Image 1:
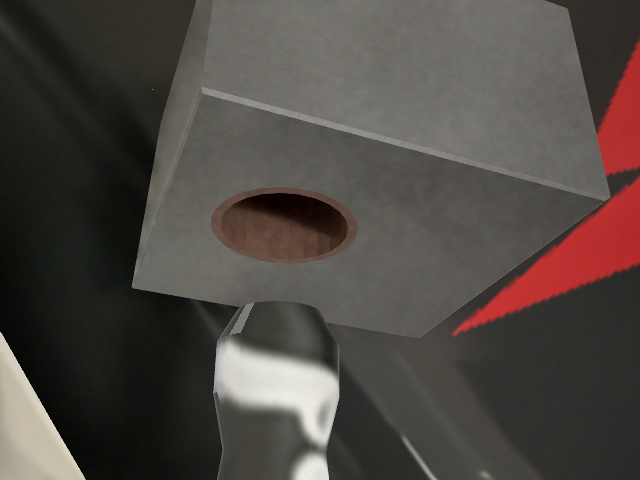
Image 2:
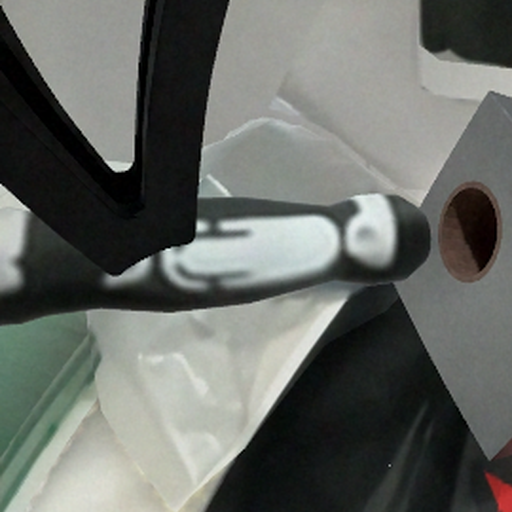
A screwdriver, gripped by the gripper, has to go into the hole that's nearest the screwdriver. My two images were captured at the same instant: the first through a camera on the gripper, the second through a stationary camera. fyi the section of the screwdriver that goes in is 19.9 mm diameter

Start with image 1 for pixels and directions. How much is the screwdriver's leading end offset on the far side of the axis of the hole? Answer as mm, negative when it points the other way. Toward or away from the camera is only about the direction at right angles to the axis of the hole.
2
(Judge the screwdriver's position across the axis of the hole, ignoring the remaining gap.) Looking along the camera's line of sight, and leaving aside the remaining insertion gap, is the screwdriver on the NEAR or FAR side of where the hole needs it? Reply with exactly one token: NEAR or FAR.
FAR
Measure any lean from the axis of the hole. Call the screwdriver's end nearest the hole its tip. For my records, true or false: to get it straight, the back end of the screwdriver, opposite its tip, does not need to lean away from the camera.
True
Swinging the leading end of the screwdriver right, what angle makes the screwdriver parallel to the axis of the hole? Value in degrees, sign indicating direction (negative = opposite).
1.2
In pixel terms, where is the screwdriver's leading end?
[279, 313]
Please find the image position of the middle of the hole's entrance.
[284, 228]
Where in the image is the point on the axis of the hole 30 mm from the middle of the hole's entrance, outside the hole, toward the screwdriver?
[275, 396]
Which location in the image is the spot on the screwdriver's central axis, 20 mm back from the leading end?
[275, 436]
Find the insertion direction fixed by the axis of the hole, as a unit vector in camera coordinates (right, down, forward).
[0.02, -0.86, 0.50]
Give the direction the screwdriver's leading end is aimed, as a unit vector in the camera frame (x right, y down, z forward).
[0.01, -0.93, 0.37]
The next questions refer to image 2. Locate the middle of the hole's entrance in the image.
[467, 231]
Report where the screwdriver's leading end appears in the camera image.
[415, 235]
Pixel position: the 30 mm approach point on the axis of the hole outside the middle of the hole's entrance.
[362, 222]
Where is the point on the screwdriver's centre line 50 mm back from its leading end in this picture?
[202, 252]
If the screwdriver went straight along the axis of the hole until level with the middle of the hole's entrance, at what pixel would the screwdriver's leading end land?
[464, 239]
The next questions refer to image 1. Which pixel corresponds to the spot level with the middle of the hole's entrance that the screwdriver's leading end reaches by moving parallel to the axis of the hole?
[283, 235]
